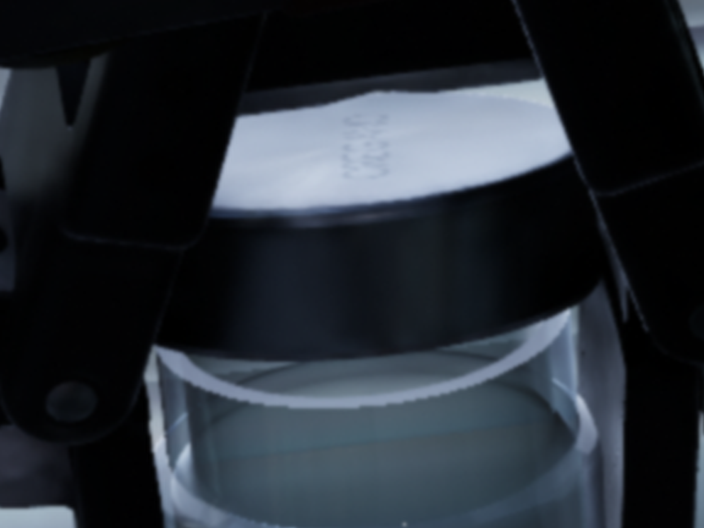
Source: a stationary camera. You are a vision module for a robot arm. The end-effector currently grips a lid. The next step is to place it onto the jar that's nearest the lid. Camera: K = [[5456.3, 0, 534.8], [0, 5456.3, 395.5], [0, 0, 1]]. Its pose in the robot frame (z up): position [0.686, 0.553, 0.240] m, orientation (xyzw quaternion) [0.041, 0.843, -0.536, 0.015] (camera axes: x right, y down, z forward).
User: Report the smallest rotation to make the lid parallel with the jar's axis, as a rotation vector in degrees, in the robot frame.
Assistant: [-9, 0, 0]
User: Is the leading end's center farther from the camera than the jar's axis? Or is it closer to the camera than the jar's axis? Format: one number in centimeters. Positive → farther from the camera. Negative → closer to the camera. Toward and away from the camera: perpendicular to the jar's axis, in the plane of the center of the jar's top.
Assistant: -0.35
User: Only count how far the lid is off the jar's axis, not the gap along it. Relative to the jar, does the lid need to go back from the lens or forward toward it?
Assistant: Back from the lens, 3.5 mm.
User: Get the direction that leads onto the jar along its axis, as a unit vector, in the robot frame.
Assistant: [0.00, 0.00, -1.00]
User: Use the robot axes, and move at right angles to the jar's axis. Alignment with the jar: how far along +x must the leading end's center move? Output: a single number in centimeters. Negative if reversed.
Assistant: 0.01
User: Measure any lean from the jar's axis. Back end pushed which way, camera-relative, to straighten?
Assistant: Toward the camera.
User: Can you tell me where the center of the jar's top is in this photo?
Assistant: [362, 317]
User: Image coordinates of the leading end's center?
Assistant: [360, 293]
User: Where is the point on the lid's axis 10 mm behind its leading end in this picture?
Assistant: [351, 187]
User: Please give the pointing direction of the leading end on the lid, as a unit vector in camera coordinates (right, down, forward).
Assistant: [0.08, 0.96, 0.28]
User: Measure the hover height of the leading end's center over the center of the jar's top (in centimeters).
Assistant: 0.40
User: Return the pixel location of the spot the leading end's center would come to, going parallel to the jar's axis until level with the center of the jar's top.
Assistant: [364, 333]
